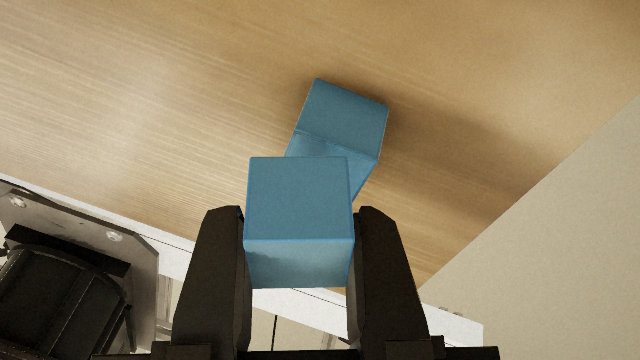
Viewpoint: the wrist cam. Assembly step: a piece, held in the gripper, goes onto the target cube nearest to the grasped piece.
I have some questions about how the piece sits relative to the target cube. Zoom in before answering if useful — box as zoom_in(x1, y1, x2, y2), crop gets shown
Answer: zoom_in(160, 0, 470, 310)
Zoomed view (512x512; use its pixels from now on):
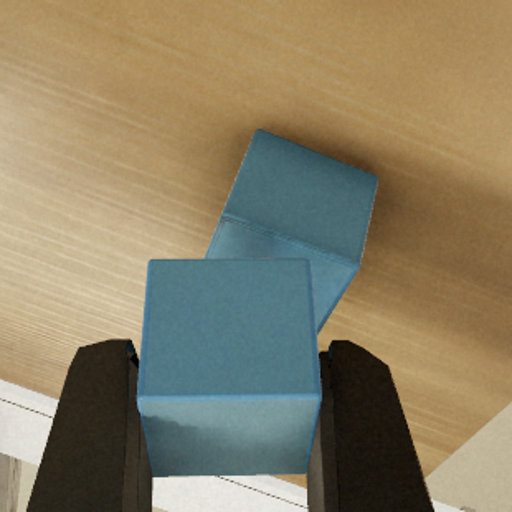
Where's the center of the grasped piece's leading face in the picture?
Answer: [229, 305]
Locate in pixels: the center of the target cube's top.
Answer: [268, 286]
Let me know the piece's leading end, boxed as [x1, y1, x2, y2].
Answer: [147, 256, 311, 347]
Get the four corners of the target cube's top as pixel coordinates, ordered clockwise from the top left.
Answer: [218, 212], [362, 267], [311, 349], [185, 302]
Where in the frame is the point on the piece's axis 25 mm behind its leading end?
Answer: [230, 422]
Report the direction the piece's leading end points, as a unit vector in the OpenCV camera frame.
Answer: [-0.03, -0.79, 0.62]
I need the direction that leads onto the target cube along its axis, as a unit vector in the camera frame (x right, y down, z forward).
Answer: [0.22, -0.74, 0.63]
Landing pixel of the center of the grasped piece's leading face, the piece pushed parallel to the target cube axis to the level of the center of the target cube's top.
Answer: [247, 252]
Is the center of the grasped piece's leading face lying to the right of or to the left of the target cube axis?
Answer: Left
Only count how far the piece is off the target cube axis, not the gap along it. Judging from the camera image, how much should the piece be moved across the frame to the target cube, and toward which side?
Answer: 6.2 mm toward the right
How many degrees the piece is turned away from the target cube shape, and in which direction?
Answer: 15° counterclockwise
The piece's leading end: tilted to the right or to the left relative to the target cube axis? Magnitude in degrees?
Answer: Left, 15°
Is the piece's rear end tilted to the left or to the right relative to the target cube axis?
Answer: Right
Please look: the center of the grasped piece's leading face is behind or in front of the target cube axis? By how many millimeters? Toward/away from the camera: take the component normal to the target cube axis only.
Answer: In front, 8.2 mm
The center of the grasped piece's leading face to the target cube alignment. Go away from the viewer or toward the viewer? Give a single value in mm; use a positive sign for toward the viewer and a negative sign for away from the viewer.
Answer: -8.2
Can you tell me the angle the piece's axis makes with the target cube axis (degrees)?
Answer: 15°
